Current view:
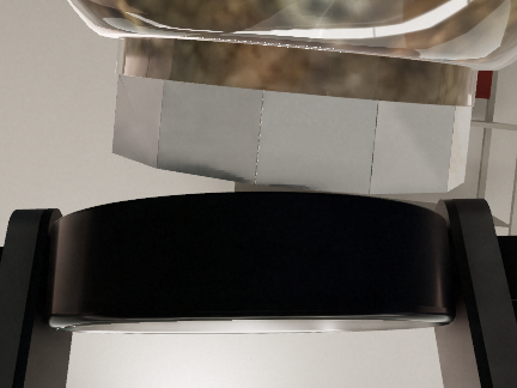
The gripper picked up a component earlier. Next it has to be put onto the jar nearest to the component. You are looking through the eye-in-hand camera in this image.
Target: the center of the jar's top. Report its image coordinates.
[284, 162]

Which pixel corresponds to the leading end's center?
[248, 231]

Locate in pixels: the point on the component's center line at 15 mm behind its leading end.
[249, 326]

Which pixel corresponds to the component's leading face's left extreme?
[57, 234]

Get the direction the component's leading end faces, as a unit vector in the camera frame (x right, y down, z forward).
[-0.01, -0.94, 0.33]

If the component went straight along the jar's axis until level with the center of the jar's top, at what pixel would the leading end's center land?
[254, 159]

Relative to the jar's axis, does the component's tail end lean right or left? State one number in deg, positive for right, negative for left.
7

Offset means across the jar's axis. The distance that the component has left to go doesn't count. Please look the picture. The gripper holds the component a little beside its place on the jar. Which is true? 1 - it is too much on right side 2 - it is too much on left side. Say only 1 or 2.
2

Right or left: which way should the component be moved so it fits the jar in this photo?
right

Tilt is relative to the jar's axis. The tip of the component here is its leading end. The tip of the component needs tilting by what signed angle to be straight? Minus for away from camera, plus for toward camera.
+21°

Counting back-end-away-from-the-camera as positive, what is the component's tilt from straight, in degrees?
-21 degrees
